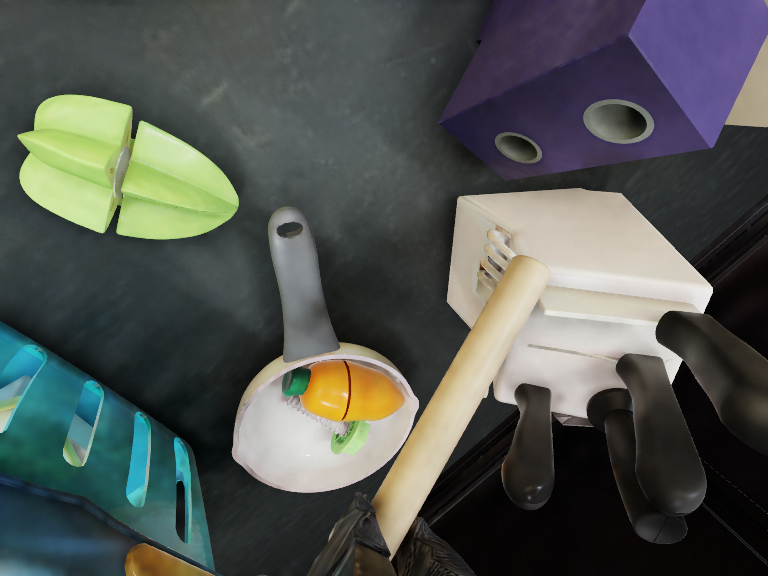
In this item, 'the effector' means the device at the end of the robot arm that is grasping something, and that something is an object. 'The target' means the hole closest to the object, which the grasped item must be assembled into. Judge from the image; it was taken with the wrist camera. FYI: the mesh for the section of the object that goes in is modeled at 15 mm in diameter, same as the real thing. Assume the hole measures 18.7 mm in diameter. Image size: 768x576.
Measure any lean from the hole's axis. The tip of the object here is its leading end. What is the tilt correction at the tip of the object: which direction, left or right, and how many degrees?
Left, 2°

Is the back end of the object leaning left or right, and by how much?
Left, 2°

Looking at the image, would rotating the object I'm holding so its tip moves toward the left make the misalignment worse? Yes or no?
No

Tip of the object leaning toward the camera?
No

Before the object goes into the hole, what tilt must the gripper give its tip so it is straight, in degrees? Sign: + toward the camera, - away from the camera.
+3°

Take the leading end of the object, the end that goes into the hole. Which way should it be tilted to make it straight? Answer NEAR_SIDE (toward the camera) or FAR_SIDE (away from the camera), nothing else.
NEAR_SIDE

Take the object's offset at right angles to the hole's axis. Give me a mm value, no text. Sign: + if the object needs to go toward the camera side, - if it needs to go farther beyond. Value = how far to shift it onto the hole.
5.9

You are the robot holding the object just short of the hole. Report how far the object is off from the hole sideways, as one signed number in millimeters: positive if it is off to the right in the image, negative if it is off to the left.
-3.8 mm
